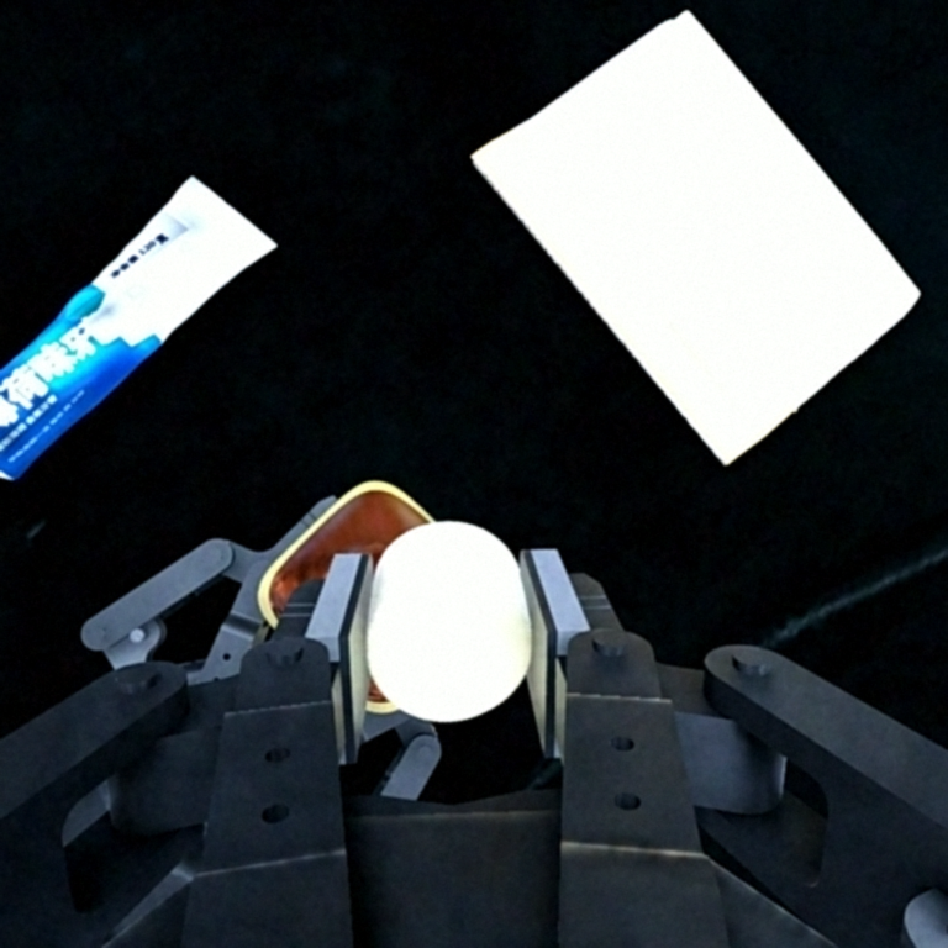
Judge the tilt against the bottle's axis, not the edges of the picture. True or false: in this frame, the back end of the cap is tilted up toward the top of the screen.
False
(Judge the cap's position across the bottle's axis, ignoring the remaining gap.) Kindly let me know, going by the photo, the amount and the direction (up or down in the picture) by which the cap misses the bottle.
Up, 1 mm
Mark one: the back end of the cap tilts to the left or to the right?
left
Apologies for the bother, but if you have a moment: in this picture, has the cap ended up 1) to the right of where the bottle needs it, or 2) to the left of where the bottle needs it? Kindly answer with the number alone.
1
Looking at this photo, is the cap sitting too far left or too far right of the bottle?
It's sitting too far right.
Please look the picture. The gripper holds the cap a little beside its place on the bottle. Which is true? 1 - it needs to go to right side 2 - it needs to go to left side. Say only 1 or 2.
2
